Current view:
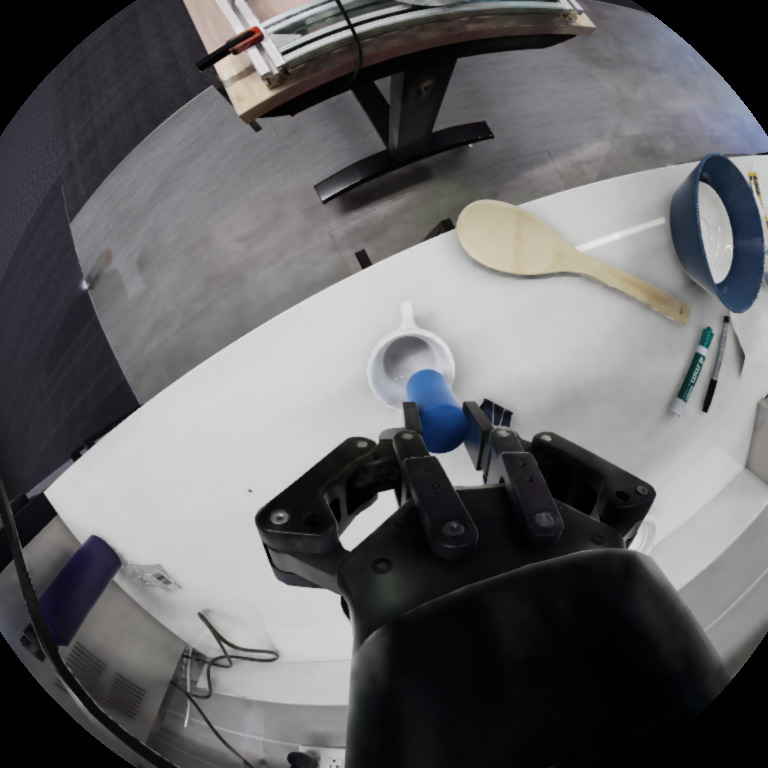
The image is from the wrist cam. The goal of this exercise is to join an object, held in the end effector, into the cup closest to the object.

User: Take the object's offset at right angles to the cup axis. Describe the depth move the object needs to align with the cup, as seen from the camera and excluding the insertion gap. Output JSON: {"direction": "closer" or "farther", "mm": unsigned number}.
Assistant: {"direction": "closer", "mm": 12}
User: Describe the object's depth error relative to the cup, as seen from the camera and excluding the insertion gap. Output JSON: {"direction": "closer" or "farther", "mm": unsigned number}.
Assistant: {"direction": "farther", "mm": 12}
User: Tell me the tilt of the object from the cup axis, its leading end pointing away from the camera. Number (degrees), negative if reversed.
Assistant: -1
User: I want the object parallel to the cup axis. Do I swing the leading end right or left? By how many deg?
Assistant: 0°
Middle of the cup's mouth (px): (412, 374)
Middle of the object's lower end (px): (426, 389)
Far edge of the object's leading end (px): (432, 407)
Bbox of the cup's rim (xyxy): [372, 335, 451, 411]
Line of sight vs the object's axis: 22°
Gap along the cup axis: 5 mm
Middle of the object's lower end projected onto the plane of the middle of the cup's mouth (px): (425, 386)
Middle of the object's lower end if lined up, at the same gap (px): (412, 376)
